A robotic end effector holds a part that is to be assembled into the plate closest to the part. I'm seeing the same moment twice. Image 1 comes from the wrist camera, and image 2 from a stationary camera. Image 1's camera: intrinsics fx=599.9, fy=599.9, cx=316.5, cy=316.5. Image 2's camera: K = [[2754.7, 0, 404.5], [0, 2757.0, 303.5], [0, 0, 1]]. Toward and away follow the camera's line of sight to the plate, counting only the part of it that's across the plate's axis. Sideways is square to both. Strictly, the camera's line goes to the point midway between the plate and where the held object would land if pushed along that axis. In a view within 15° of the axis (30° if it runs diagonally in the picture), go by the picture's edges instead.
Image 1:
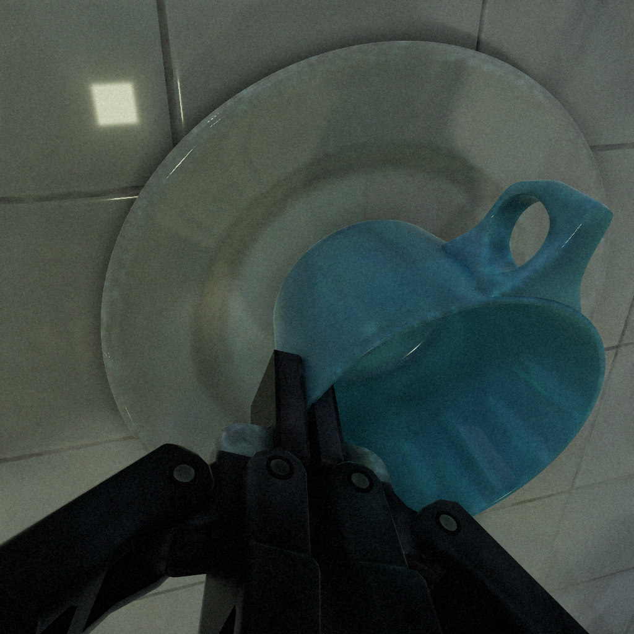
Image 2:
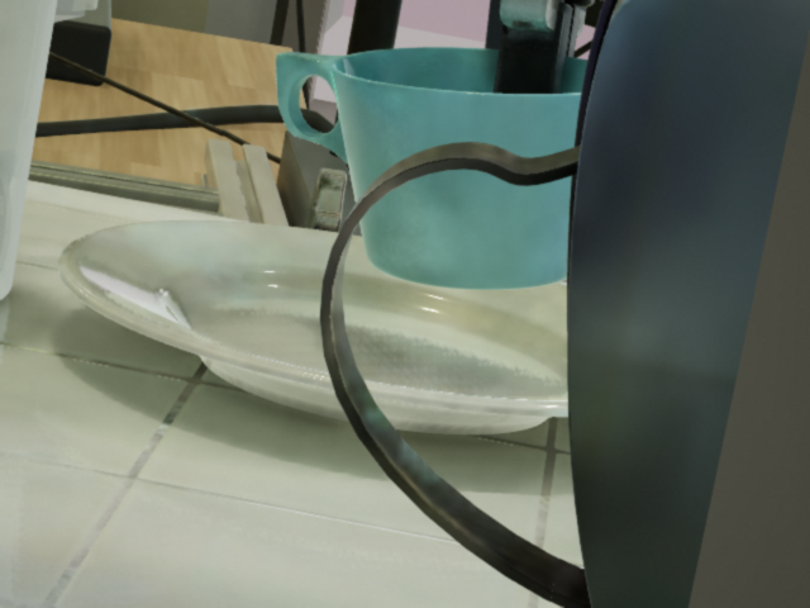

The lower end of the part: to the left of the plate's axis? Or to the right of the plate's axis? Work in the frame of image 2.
right
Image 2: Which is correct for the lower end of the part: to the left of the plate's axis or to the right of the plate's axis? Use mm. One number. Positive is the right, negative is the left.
22.6
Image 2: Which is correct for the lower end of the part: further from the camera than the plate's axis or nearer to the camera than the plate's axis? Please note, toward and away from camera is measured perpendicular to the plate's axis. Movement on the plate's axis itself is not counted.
further
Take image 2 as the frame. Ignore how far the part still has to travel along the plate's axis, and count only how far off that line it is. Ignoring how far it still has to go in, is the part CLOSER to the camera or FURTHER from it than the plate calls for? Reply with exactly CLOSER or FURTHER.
FURTHER
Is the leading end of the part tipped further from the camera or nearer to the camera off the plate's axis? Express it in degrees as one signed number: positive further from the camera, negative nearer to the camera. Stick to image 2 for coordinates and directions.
1
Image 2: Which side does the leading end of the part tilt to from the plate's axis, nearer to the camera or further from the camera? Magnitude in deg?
1 deg further
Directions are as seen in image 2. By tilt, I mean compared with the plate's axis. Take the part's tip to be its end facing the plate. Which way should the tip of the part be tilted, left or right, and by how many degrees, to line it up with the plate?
Left, 6 degrees
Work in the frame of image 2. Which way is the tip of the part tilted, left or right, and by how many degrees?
Right, 6 degrees
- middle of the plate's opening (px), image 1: [379, 327]
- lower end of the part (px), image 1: [364, 301]
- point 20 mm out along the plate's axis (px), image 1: [399, 354]
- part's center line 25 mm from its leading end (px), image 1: [393, 346]
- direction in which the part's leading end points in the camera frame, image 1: [-0.31, -0.59, 0.75]
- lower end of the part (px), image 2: [471, 267]
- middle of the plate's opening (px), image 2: [393, 308]
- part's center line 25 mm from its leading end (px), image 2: [477, 192]
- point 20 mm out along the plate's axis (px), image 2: [404, 248]
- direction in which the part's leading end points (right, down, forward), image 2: [-0.06, 0.97, 0.24]
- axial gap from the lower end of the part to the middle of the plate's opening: 15.1 mm
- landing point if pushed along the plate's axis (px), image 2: [463, 312]
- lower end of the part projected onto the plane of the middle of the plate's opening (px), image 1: [350, 282]
